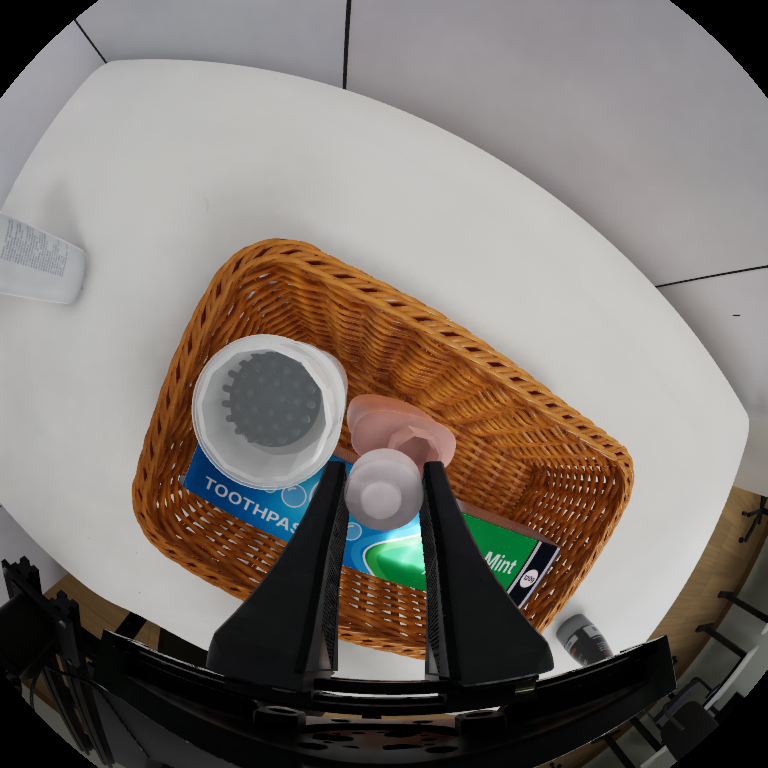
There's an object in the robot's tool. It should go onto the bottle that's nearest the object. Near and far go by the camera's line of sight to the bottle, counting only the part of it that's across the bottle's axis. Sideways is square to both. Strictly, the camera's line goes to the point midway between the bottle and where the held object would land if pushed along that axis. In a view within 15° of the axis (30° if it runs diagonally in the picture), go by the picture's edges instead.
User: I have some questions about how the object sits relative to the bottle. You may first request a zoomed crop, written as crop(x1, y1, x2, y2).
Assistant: crop(280, 390, 470, 580)
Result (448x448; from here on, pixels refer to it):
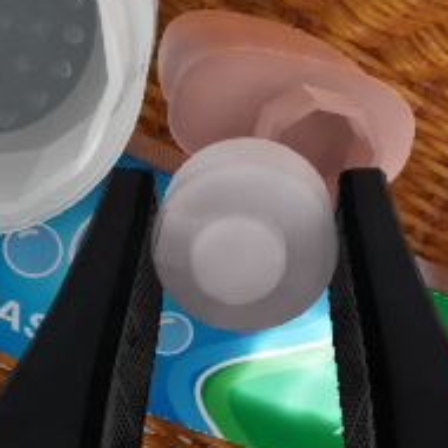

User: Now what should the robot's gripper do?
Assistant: Tilt the object's rear end 7° right and 4° away from the camera, pivoting on its leading end. Shift the object 14 mm right. Then push it straight on.

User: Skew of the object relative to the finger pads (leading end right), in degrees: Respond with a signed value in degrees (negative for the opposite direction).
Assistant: 1
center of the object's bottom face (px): (247, 216)
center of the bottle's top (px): (323, 161)
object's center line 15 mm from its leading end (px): (243, 254)
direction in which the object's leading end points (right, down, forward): [0.03, -0.05, 1.00]
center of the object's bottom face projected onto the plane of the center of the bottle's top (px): (242, 202)
